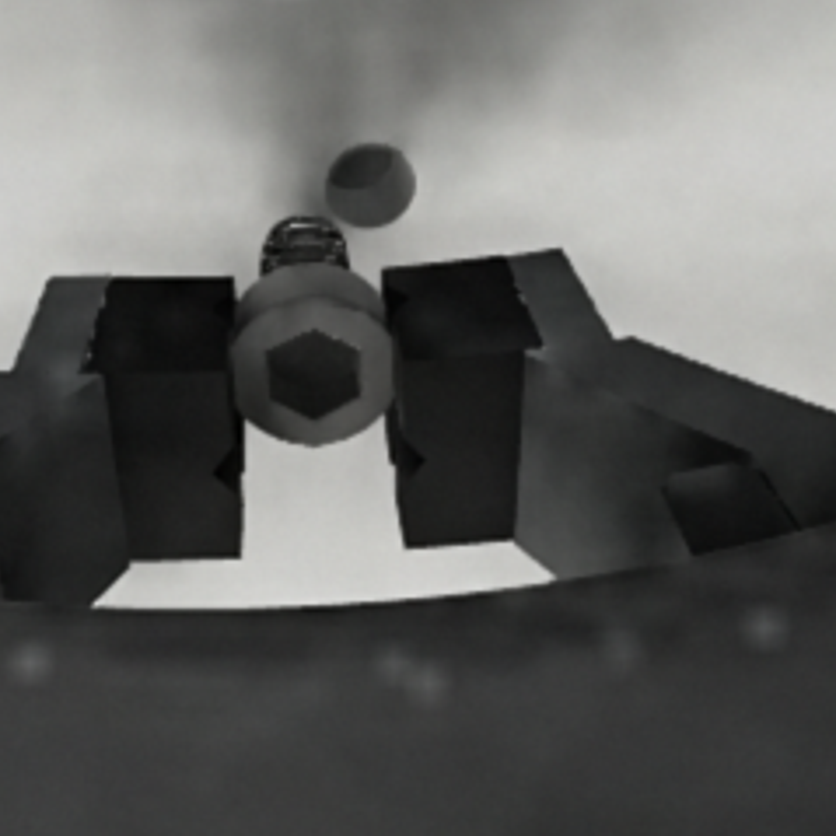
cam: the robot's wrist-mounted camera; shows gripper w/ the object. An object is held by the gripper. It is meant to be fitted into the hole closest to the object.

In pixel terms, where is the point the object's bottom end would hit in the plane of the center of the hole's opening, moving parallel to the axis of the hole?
(300,237)

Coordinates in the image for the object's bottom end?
(303,252)

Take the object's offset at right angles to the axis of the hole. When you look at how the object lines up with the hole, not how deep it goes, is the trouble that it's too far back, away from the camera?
Yes

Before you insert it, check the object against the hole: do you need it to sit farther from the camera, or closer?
Closer

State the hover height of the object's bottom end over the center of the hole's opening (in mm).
4.3 mm

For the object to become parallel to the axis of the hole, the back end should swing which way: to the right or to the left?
right

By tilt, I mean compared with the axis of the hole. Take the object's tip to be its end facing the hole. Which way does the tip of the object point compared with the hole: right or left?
Right

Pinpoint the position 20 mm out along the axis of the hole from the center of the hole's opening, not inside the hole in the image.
(404,251)

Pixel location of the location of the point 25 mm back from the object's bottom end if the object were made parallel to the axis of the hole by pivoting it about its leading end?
(330,359)

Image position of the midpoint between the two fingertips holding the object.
(310,334)

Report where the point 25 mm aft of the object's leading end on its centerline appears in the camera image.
(312,357)

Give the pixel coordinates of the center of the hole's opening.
(371,186)

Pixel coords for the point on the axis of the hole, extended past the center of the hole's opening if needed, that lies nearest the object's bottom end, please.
(377,198)
